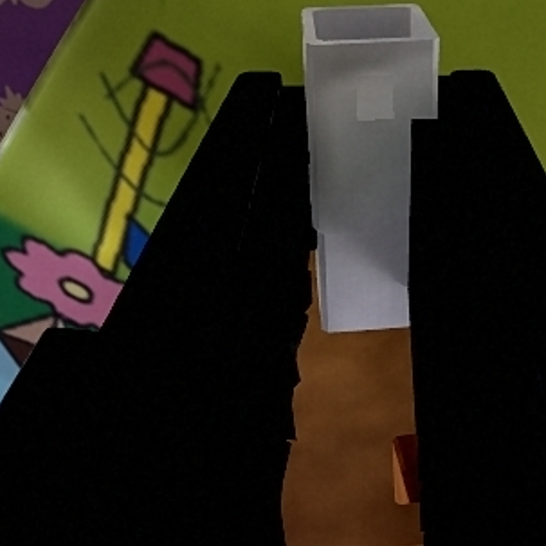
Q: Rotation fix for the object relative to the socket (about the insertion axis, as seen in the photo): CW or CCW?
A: CW

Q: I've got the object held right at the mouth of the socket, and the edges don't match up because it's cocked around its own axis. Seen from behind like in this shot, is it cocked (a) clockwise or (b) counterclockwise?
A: b

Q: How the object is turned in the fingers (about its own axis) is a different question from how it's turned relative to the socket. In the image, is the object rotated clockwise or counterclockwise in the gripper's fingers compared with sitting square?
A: counterclockwise

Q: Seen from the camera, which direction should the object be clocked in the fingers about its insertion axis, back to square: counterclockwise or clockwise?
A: clockwise

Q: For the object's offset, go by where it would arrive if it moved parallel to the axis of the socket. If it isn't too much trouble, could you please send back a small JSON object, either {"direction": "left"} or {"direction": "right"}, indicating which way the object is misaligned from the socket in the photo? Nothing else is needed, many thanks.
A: {"direction": "left"}

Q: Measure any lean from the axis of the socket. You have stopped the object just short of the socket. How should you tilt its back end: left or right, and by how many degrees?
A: Left, 11°

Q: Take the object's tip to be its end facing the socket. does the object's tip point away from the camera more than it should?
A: yes

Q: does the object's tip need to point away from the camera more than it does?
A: no

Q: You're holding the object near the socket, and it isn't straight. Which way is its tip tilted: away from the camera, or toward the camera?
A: away
